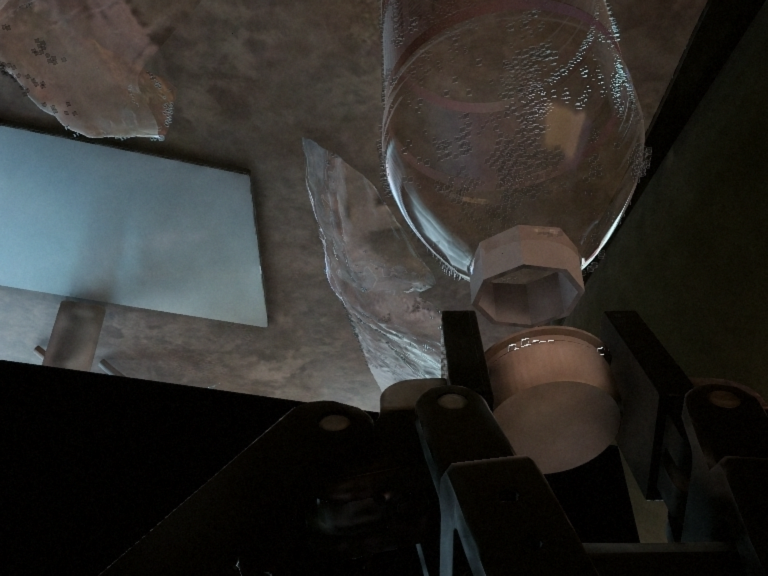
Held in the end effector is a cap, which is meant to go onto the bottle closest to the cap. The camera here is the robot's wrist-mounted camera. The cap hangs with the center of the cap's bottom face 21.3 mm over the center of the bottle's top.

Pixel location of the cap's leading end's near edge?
(530, 325)

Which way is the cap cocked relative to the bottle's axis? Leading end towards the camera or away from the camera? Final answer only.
Away

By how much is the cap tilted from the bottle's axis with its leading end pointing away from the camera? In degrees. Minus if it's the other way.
15

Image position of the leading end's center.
(539, 379)

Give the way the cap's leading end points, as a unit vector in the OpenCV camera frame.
[-0.06, -0.62, 0.79]

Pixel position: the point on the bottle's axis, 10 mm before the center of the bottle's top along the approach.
(532, 335)

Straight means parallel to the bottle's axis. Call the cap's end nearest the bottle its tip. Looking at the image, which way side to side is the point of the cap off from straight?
Left

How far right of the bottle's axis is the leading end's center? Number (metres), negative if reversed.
0.0004

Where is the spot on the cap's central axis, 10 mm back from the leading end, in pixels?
(550, 415)

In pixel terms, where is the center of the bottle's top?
(527, 298)

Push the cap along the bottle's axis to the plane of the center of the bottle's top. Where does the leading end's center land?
(529, 295)

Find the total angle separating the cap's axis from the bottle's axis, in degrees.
16 degrees
